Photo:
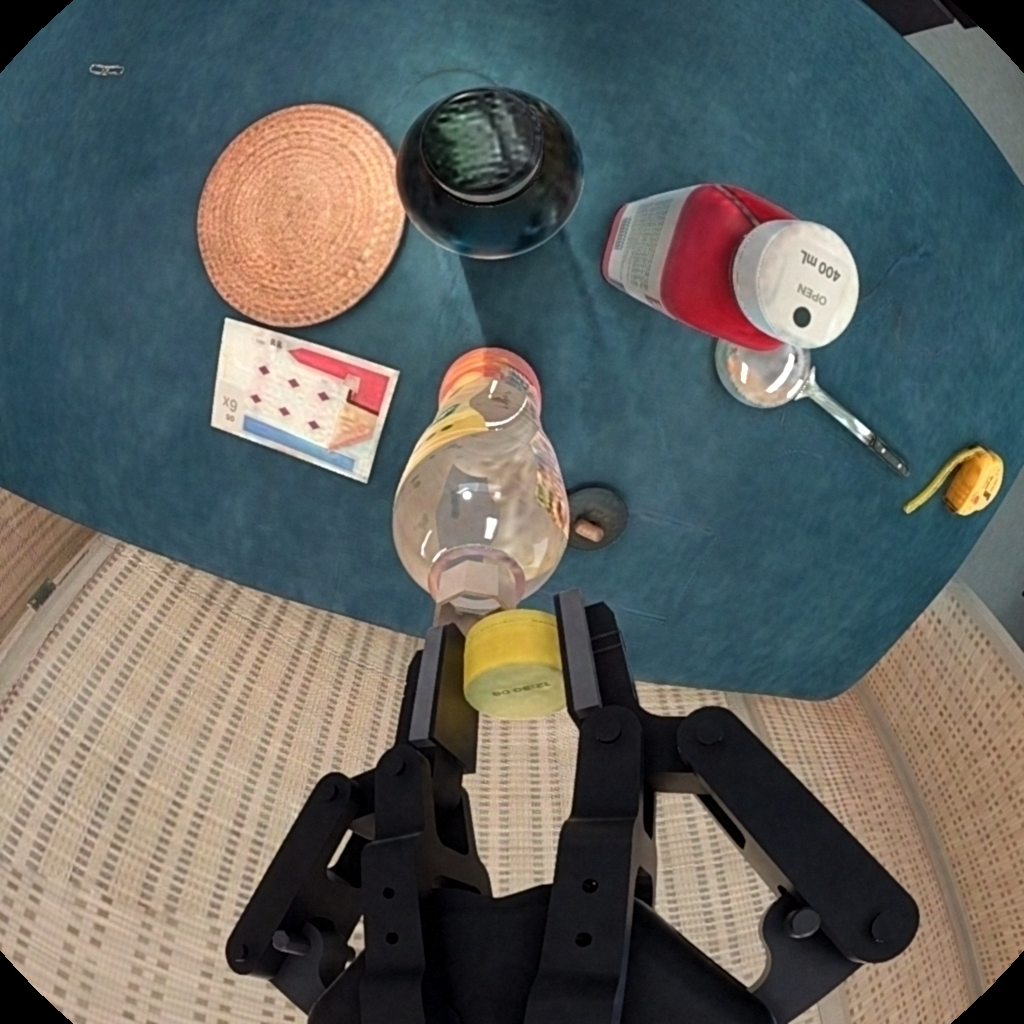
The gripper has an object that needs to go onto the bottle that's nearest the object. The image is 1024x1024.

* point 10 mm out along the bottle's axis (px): (472, 646)
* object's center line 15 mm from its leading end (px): (521, 688)
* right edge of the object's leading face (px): (572, 642)
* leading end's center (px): (519, 643)
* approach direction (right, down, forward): [-0.01, -0.54, 0.84]
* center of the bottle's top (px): (473, 621)
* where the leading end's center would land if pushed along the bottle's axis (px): (518, 621)
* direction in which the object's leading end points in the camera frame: [-0.03, -0.60, 0.80]

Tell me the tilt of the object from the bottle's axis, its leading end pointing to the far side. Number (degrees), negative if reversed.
-4.4

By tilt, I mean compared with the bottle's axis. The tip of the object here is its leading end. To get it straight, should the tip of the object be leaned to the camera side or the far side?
Lean it 4.4° to the far side.
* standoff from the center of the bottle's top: 9 mm

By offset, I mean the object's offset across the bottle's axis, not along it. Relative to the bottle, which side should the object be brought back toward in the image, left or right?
Left

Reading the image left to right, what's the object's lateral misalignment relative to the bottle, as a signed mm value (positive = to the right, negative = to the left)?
+13 mm
